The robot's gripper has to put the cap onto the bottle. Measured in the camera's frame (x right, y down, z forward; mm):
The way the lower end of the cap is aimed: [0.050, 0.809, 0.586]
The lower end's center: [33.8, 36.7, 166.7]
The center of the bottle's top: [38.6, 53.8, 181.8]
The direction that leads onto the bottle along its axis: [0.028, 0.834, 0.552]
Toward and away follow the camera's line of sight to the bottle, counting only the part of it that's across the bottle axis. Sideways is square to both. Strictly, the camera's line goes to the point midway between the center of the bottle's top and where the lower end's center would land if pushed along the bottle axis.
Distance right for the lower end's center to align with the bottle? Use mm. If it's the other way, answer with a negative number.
3
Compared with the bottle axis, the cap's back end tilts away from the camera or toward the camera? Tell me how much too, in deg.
Toward, 3°
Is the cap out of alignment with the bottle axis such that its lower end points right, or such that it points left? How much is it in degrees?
Right, 1°
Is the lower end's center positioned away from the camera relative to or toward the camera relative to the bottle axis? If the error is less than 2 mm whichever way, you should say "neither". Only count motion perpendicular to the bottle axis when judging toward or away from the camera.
Toward
